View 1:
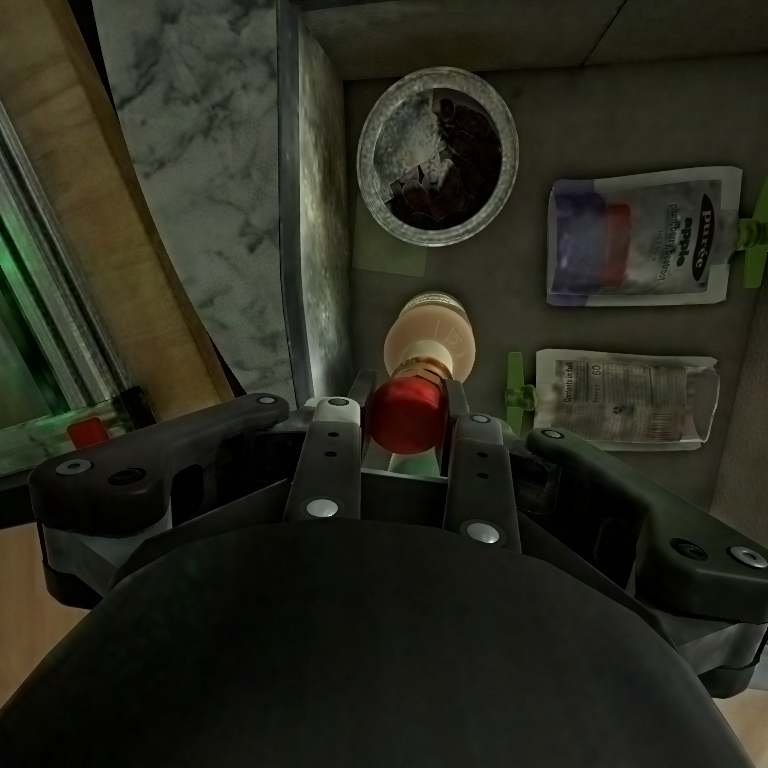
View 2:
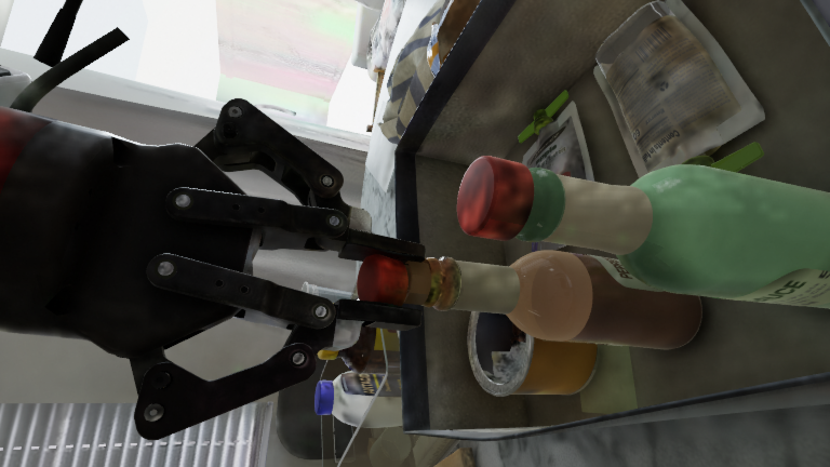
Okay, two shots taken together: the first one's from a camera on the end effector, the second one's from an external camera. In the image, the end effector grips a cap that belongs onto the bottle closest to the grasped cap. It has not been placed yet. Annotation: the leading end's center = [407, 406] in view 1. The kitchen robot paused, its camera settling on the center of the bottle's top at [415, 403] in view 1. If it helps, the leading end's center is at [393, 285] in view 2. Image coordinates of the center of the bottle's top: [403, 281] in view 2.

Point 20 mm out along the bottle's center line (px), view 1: [411, 424]
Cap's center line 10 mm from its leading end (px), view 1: [404, 422]
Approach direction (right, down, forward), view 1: [0.14, -0.29, 0.95]
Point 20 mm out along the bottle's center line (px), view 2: [362, 277]
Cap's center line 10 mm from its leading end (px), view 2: [375, 282]
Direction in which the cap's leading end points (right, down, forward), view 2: [0.81, 0.23, 0.54]
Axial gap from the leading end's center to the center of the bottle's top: 5 mm
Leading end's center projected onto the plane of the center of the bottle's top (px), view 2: [403, 286]
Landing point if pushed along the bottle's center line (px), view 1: [408, 401]

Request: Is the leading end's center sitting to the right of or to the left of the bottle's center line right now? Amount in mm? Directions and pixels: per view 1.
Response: 3 mm left

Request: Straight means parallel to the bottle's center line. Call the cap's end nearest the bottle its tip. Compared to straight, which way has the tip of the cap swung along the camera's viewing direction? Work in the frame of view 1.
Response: Toward the camera

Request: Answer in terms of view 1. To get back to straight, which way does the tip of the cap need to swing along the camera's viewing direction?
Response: Away from the camera

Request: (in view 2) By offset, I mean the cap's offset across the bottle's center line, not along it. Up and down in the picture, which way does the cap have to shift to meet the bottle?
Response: Up

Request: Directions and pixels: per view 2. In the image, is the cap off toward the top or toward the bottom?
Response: Bottom
